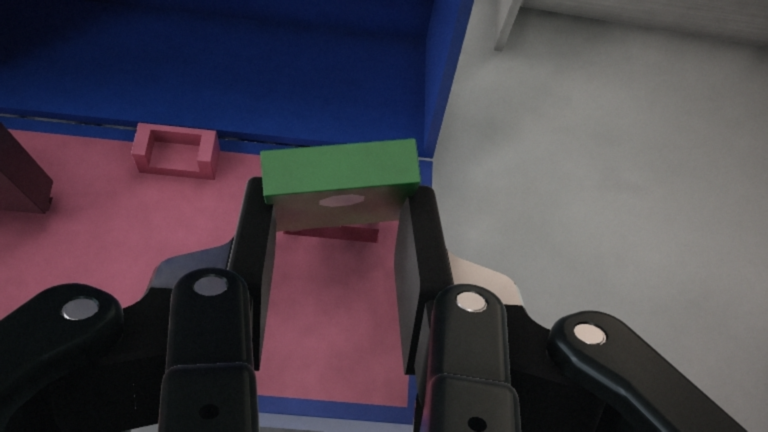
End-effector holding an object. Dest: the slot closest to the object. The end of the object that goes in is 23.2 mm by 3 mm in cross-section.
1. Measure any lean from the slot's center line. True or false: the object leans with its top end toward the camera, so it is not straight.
True
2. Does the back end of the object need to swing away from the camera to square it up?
Yes
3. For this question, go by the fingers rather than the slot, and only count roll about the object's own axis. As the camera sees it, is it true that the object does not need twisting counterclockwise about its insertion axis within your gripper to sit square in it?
Yes
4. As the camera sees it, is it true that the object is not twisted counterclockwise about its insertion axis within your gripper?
No
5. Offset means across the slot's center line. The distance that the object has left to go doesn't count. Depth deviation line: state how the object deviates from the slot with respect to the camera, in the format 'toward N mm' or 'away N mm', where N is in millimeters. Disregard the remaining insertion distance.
away 2 mm
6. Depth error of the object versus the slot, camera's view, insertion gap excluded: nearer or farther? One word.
farther
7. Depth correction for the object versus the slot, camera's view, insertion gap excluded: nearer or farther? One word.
nearer
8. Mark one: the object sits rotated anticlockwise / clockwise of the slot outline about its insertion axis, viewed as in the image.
anticlockwise
